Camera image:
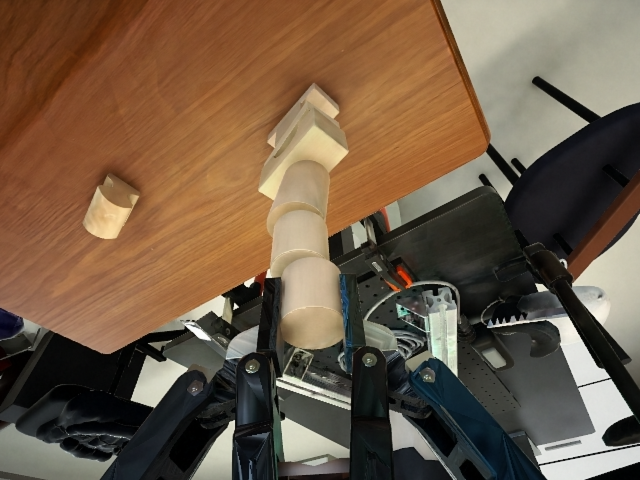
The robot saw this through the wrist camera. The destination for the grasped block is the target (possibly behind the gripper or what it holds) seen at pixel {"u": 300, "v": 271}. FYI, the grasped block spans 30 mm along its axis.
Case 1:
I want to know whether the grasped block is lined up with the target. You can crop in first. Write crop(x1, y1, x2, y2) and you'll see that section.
crop(230, 210, 380, 360)
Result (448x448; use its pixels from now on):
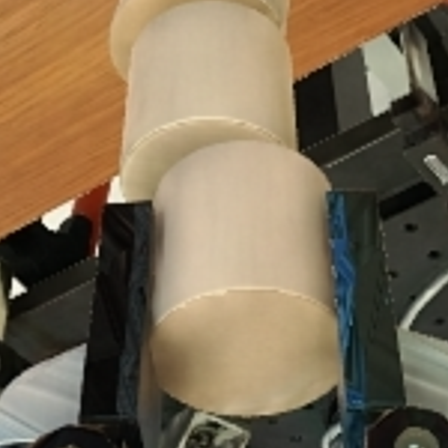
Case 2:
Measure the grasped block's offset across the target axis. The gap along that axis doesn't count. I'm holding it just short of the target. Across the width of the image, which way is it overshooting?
To the right.
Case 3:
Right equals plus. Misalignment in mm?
5.4 mm
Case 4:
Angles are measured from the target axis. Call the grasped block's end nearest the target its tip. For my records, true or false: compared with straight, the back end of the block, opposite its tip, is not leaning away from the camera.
True
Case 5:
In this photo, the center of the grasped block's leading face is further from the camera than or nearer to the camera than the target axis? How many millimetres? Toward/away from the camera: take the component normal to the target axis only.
3.3 mm further
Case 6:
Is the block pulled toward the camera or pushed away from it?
pushed
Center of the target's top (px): (210, 184)
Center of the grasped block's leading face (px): (244, 205)
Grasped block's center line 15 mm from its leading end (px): (245, 277)
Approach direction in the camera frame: [-0.04, -0.67, 0.74]
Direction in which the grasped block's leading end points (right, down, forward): [-0.03, -0.63, 0.78]
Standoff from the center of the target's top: 1.5 mm
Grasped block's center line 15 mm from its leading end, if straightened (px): (245, 281)
